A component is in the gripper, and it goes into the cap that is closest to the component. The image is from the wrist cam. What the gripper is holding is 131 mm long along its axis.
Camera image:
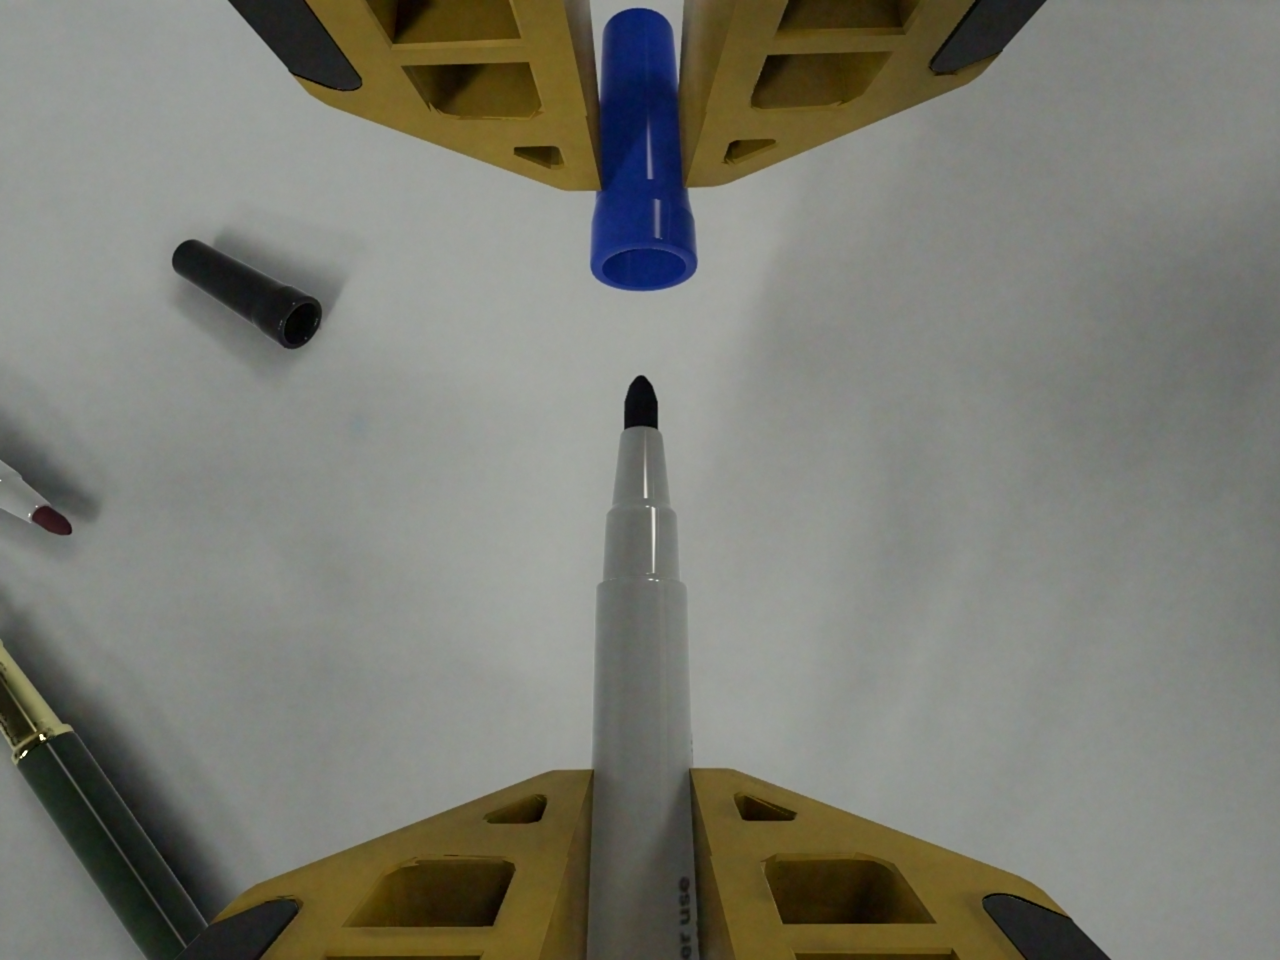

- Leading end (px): (640, 376)
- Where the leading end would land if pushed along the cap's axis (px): (639, 296)
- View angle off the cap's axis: 64°
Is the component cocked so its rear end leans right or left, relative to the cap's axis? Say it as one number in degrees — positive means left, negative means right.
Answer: +1
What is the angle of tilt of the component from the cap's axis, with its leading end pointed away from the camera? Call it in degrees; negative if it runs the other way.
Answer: +9
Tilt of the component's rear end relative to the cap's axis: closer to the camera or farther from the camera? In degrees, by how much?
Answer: Closer, 9°
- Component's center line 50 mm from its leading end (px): (642, 767)
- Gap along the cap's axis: 11.6 mm
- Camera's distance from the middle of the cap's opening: 10.5 cm
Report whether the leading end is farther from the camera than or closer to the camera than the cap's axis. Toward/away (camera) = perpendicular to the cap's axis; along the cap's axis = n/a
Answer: Farther
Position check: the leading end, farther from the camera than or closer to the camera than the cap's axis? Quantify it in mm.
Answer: Farther, 8.2 mm
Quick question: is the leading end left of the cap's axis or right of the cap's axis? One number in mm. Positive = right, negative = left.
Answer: -0.8
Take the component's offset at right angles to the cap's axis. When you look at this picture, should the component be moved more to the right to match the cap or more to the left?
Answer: right
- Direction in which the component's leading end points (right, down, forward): [0.00, -0.94, 0.35]
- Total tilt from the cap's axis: 9°
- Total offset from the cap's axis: 8.2 mm
